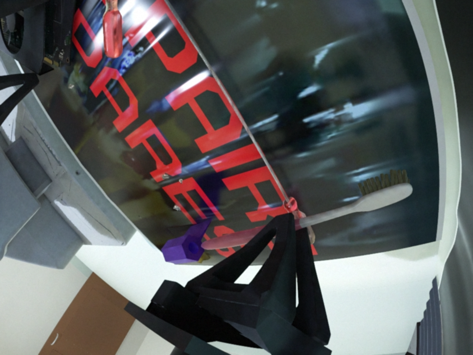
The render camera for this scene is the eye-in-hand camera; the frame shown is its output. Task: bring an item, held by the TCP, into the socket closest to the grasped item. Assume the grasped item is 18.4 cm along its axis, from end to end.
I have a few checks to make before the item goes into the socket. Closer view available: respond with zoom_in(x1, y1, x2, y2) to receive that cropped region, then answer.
zoom_in(160, 210, 260, 310)
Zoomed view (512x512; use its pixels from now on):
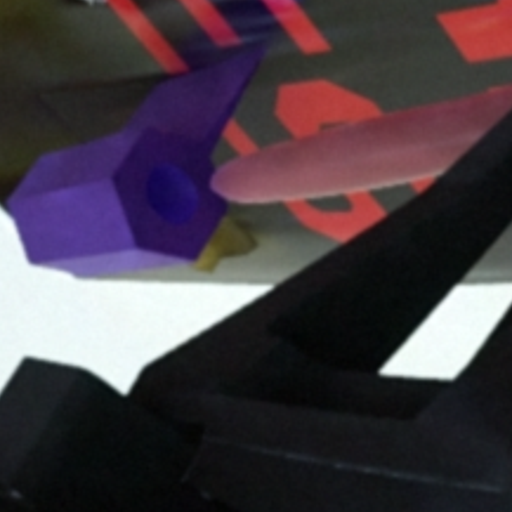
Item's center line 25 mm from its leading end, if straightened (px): [302, 166]
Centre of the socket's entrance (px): [172, 194]
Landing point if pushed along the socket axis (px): [190, 191]
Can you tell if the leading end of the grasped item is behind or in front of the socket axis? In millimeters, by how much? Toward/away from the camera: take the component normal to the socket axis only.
4.4 mm behind
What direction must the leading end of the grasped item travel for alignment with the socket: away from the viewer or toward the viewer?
Toward
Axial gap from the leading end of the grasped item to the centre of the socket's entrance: 8.5 mm
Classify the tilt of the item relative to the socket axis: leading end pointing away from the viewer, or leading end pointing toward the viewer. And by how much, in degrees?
2 degrees away
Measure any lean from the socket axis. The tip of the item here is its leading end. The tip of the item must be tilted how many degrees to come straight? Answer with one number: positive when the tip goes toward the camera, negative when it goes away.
+2°
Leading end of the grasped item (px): [216, 185]
